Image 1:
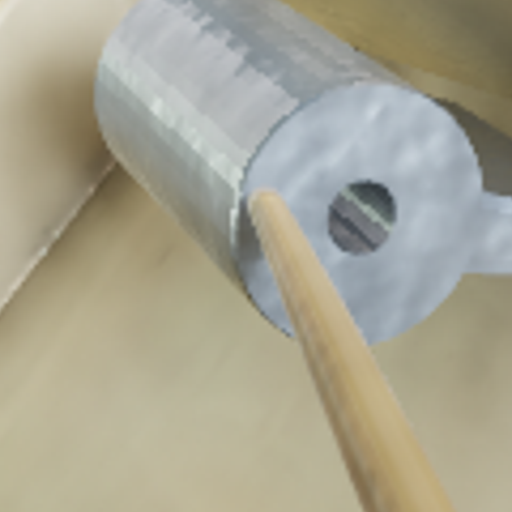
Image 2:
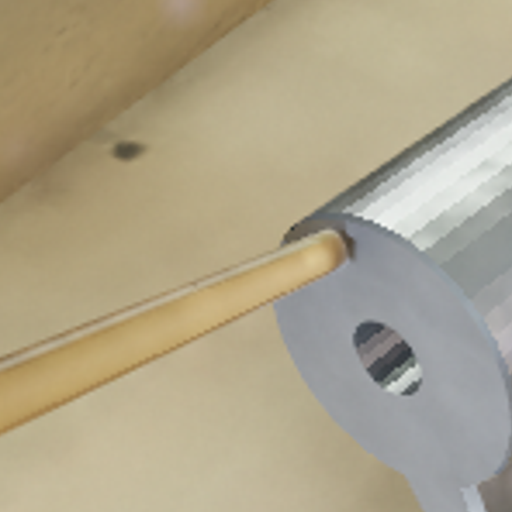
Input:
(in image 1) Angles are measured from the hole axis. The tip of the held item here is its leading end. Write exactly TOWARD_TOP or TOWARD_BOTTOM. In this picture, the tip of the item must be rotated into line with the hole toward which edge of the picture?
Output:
TOWARD_BOTTOM
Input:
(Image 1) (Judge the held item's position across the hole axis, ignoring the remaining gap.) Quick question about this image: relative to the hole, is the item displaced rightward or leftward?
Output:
It's displaced leftward.
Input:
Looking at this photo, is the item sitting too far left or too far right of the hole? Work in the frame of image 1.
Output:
It's sitting too far left.
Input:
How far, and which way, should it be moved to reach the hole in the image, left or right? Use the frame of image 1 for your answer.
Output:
10.1 mm right
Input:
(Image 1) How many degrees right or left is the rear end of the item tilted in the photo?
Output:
9° left.
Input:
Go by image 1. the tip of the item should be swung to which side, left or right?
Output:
left
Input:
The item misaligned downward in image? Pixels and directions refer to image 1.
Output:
No
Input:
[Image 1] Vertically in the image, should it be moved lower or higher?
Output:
Lower
